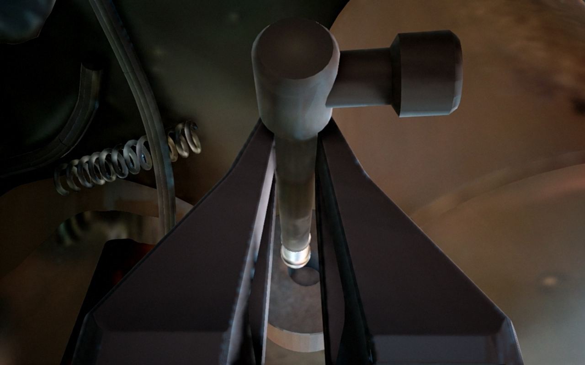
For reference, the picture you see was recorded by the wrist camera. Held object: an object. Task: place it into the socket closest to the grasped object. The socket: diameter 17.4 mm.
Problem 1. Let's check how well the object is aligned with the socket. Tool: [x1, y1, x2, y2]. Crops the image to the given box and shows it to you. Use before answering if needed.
[230, 200, 350, 320]
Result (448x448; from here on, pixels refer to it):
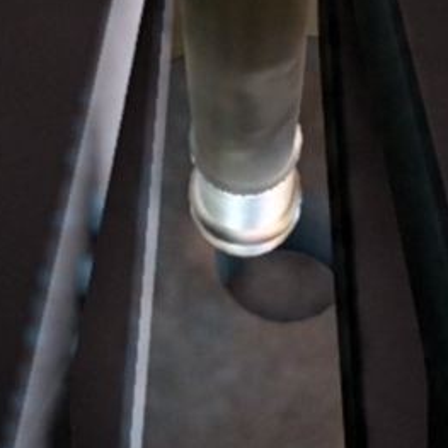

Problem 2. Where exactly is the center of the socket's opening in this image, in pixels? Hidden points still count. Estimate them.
(284, 253)

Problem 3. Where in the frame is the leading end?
(245, 206)

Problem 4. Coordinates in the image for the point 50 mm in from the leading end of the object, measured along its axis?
(244, 87)

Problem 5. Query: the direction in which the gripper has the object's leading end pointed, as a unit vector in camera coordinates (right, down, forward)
[0.01, 0.37, 0.93]

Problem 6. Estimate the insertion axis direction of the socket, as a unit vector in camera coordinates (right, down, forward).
[0.01, 0.47, 0.88]

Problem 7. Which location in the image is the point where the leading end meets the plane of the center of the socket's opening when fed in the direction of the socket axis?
(245, 209)

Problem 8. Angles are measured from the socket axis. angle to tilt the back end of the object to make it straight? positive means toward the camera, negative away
-6°

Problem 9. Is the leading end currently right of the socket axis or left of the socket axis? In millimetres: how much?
Left, 5 mm

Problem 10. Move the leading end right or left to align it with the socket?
Right

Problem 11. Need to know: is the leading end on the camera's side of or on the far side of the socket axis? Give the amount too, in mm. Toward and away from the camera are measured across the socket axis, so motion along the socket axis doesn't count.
Far side, 6 mm
